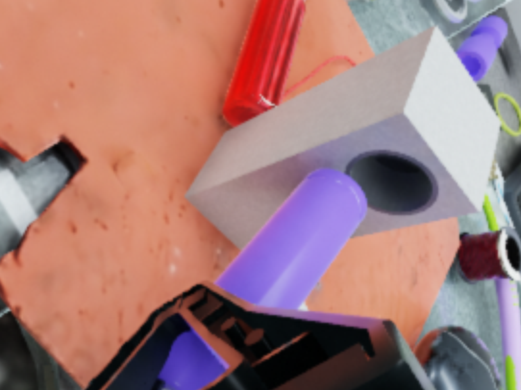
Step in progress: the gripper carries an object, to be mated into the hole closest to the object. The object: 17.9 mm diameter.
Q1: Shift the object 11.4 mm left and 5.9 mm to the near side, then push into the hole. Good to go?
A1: Not yet. That move goes the wrong way. Swing the object's back end 11° right and 5° to the far side, pivoting on its leading end. Move the object 11.4 mm right and 5.9 mm to the near side. Then push it straight in.
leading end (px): [336, 195]
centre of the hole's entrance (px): [389, 184]
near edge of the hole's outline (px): [402, 157]
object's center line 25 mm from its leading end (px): [286, 257]
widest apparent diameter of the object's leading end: 70 px
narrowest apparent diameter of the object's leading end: 47 px
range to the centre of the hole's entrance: 13.9 cm
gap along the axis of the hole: 4.3 mm
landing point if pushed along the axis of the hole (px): [341, 183]
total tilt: 12°
